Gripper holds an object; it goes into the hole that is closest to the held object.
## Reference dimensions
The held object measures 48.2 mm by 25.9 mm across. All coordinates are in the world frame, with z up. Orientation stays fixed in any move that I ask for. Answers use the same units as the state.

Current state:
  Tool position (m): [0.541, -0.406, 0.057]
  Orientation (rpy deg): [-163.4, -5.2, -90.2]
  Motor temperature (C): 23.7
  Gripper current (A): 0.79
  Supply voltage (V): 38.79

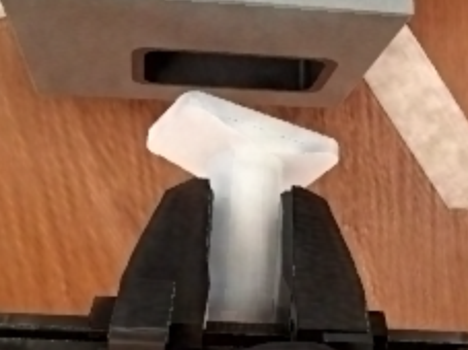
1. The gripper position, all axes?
[0.541, -0.406, 0.057]
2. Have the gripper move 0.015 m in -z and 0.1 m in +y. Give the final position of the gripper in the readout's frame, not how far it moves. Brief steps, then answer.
Now at [0.541, -0.406, 0.057]
Move by [0.000, 0.100, -0.015]
x: 0.541 + 0.000 = 0.541
y: -0.406 + 0.100 = -0.306
z: 0.057 - 0.015 = 0.042
=> [0.541, -0.306, 0.042]
